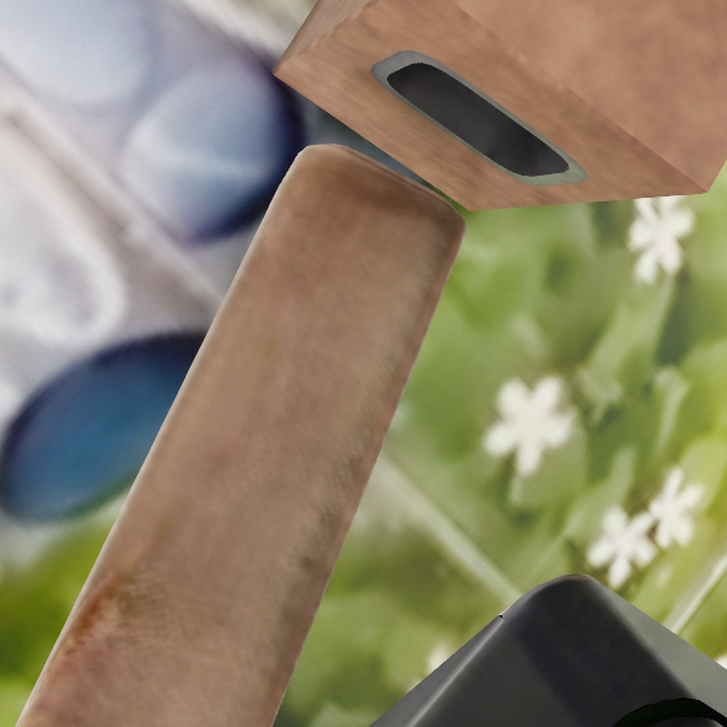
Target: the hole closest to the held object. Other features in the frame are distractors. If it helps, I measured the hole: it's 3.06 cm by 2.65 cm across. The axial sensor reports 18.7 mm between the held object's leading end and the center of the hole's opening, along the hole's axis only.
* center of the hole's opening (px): x=475, y=122
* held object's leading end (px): x=375, y=198
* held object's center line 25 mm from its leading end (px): x=320, y=324
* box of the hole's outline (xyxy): [388, 62, 568, 176]
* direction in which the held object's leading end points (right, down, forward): [0.34, -0.81, 0.47]
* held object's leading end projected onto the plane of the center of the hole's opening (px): x=433, y=105
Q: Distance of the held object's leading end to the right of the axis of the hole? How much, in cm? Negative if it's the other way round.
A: -0.7
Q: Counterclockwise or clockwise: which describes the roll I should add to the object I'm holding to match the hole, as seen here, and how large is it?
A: Clockwise, 8°.
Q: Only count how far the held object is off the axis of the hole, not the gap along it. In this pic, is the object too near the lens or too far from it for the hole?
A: Too far
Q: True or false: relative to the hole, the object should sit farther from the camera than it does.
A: False
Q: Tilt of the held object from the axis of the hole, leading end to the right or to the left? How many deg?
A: 7 deg left
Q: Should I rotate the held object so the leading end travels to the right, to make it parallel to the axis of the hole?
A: yes
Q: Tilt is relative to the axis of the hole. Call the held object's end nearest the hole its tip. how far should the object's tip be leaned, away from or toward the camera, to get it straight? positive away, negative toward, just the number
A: -21°
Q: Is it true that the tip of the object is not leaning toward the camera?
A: Yes
